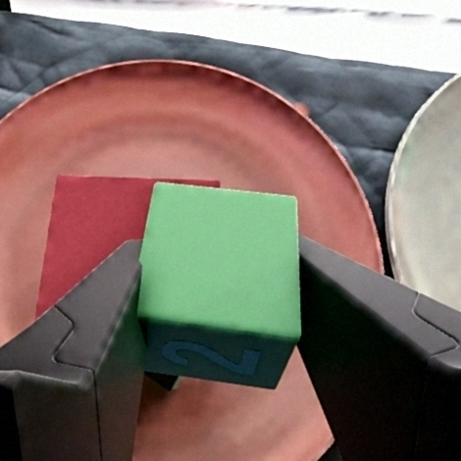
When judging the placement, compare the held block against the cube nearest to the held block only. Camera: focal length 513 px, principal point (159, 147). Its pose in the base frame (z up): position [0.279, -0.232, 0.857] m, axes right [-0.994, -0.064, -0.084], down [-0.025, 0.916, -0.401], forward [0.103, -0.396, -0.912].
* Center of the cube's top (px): (129, 260)
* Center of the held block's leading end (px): (211, 314)
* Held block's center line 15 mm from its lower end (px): (215, 284)
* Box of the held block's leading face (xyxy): [137, 251, 276, 391]
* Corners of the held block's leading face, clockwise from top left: (158, 251), (276, 265), (276, 391), (137, 370)
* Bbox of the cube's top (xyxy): [28, 173, 221, 362]
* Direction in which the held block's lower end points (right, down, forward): [0.03, 0.66, 0.75]
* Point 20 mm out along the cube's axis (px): (118, 243)
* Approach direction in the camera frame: [0.08, 0.40, 0.91]
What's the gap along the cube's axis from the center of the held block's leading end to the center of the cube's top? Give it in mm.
Can't tell exactly from nearly end-on: about 9 to 25 mm. A look from the side would help.
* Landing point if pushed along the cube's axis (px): (211, 323)
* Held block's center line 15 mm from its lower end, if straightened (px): (212, 307)
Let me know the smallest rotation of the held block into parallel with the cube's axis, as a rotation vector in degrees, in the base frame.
[-18, 2, 0]
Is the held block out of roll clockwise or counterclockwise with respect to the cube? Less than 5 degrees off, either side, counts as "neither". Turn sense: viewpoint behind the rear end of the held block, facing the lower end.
neither
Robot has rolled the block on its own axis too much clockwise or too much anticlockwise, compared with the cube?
clockwise
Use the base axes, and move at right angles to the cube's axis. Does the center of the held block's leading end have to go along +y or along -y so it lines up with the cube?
-y
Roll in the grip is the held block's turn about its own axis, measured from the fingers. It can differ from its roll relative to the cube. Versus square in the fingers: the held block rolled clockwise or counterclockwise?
Clockwise
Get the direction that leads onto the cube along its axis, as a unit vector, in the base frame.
[0.00, 0.00, -1.00]
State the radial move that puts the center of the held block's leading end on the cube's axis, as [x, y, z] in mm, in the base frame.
[23.1, -15.4, 0.0]
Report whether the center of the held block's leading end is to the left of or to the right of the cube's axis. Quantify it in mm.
22 mm right
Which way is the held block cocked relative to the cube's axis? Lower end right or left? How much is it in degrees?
3 degrees left
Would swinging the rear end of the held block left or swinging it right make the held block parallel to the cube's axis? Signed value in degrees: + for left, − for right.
+3
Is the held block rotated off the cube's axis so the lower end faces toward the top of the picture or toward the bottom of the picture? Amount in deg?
18 degrees down
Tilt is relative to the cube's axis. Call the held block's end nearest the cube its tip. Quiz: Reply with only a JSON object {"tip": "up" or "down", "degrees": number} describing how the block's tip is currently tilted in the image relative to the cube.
{"tip": "down", "degrees": 18}
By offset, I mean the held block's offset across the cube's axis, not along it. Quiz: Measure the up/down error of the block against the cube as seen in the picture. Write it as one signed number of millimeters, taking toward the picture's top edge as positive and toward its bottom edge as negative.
-17 mm
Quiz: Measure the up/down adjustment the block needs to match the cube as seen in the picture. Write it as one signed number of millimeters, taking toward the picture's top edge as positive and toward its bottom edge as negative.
+17 mm
